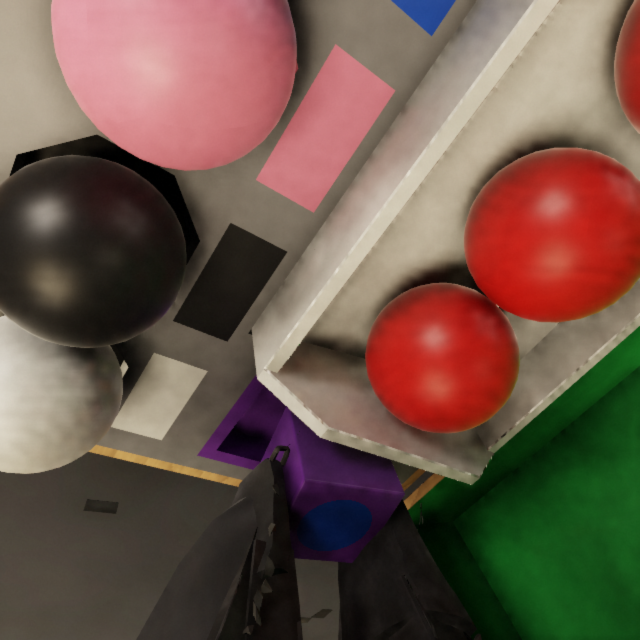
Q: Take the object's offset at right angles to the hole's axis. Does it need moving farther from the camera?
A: Yes.

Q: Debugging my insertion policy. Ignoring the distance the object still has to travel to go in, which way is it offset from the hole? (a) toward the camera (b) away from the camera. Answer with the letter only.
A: a

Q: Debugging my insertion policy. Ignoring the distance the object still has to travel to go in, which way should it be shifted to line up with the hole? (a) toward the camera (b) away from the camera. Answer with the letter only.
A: b

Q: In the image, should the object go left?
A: Yes

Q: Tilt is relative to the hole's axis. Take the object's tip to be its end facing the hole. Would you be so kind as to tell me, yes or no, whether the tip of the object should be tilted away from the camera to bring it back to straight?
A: No

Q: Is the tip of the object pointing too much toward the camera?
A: No

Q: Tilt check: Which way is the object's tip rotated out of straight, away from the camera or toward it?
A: The tip is rotated 5.8° away from the camera.

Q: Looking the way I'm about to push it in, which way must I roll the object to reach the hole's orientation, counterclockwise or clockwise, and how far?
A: Clockwise, 11.3°.
